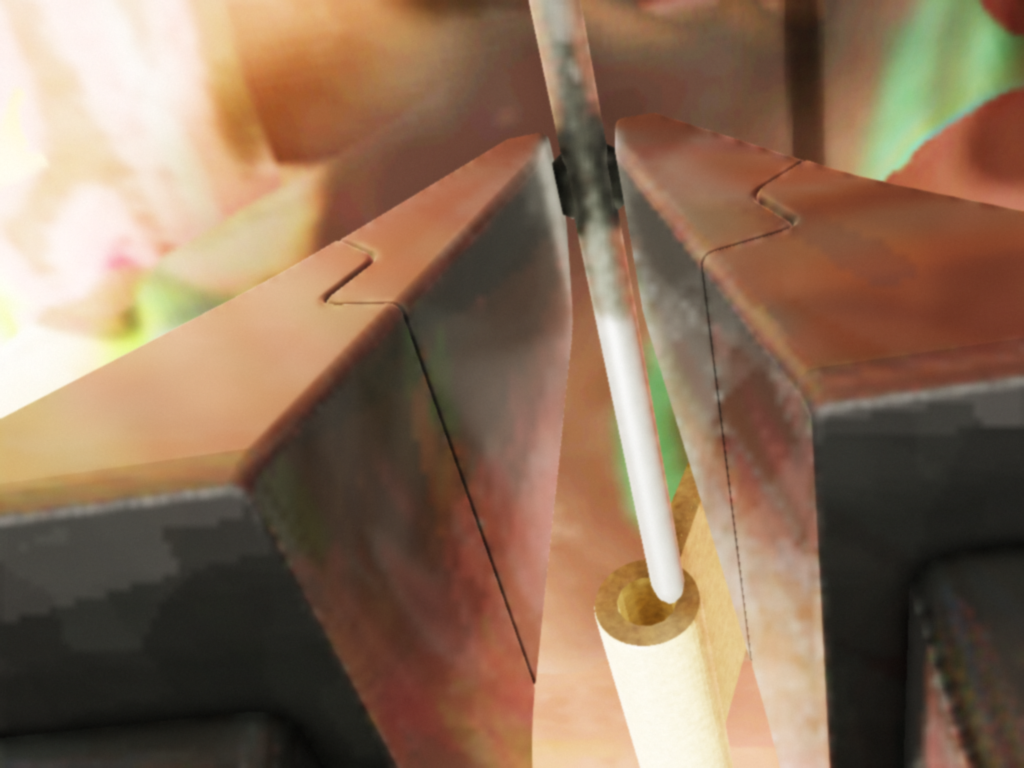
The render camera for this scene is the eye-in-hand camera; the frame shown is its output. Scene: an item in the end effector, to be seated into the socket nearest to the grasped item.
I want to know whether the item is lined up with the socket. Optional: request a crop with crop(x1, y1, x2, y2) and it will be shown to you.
crop(530, 470, 780, 720)
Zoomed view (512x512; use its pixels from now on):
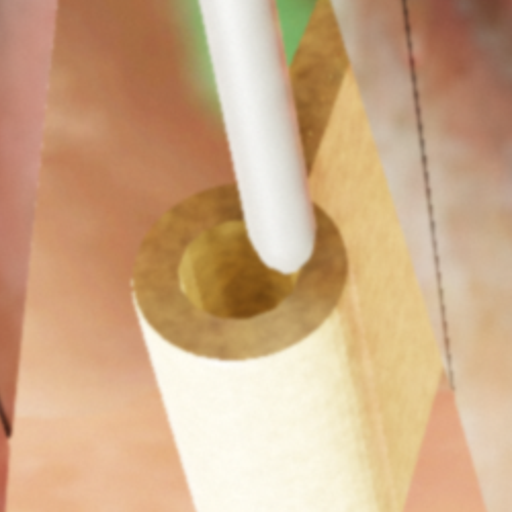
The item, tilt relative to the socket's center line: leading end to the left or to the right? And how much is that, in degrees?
left, 0.9°
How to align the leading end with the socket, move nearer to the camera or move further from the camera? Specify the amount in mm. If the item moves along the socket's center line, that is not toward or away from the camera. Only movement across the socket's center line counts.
further, 2.2 mm
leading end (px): (288, 264)
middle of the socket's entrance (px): (239, 268)
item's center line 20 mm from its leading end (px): (250, 64)
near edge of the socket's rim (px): (250, 318)
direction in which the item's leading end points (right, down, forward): [0.21, 0.74, 0.64]
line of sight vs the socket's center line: 37.0°
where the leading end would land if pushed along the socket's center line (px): (293, 283)
